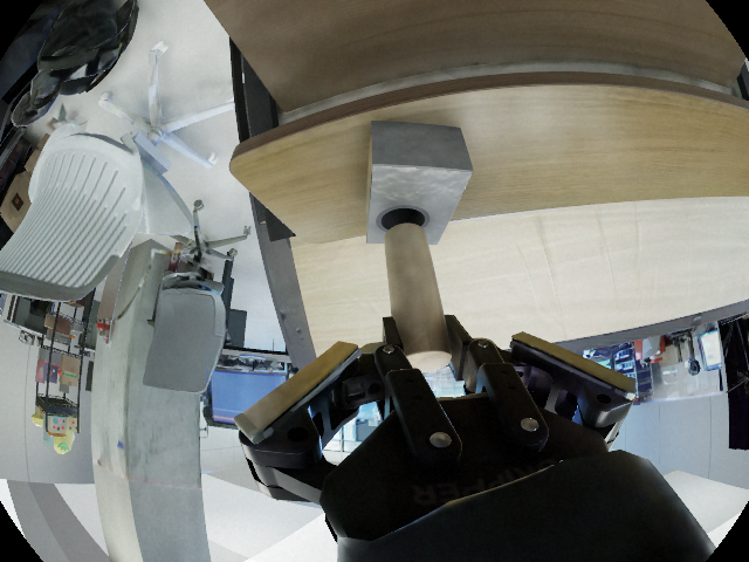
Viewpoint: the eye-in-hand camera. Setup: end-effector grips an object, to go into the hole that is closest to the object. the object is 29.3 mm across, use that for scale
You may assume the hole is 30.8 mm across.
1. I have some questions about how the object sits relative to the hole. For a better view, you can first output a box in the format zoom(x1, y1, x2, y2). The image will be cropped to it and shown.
zoom(290, 170, 510, 390)
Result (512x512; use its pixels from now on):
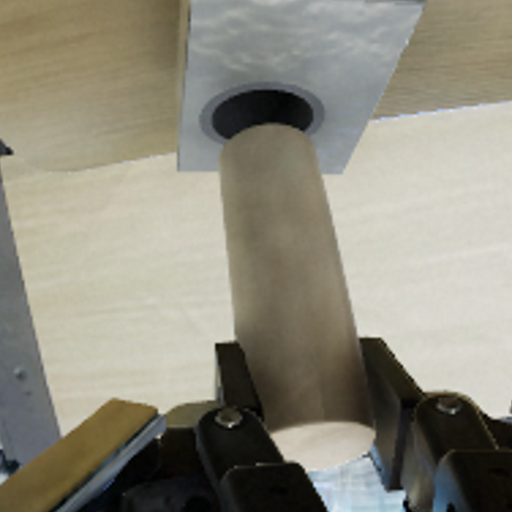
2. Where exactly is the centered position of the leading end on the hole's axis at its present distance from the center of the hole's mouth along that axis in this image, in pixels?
(265, 155)
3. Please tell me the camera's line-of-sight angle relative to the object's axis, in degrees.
45°
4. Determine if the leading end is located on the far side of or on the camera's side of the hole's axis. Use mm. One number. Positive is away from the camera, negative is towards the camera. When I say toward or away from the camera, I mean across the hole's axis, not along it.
3
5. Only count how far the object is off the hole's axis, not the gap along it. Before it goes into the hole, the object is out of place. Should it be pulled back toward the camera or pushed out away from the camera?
Pulled back
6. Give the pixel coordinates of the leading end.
(267, 159)
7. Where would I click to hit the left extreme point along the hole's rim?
(211, 123)
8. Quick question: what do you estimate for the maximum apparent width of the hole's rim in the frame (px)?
102 px
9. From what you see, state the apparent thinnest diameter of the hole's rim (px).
56 px
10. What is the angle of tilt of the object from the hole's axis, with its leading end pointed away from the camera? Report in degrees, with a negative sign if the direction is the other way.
16
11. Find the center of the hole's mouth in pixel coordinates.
(262, 119)
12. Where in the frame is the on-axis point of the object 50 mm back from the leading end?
(290, 300)
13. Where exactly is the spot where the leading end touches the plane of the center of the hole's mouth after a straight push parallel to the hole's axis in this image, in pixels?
(264, 123)
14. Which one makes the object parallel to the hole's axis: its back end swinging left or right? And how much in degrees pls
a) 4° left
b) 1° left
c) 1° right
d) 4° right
a
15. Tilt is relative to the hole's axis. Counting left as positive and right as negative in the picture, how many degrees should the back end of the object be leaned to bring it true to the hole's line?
4°
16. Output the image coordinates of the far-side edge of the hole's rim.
(264, 145)
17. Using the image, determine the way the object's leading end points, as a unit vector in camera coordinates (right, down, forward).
[-0.05, -0.79, 0.61]
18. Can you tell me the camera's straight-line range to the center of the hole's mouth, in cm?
21.0 cm
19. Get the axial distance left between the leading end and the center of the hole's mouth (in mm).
13 mm
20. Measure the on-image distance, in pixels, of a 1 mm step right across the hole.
3.3
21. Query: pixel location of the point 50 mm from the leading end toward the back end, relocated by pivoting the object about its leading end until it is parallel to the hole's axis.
(278, 324)
